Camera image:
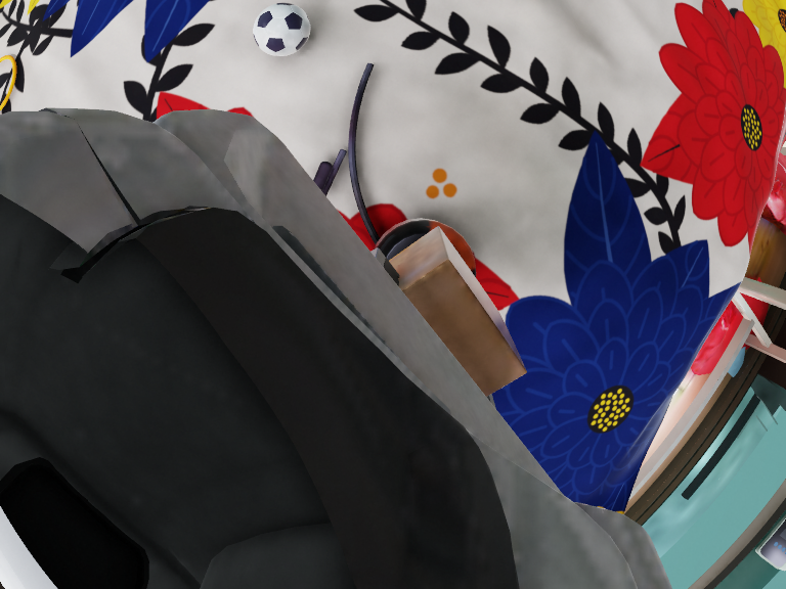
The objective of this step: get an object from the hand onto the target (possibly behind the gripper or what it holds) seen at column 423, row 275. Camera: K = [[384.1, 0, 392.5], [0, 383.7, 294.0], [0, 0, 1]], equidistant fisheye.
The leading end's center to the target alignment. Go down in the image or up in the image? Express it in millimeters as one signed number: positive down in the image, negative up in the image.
-11.1
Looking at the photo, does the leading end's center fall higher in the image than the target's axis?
No
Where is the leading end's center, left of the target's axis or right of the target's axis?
Left
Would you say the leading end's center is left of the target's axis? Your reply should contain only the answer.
Yes
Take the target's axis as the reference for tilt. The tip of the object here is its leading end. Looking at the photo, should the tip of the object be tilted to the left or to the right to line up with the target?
To the left.
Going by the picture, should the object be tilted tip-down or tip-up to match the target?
tip-down
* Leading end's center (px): (424, 302)
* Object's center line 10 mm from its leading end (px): (424, 310)
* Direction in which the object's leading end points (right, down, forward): [0.05, -0.38, 0.93]
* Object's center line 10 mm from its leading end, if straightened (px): (426, 307)
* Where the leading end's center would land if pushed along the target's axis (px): (420, 295)
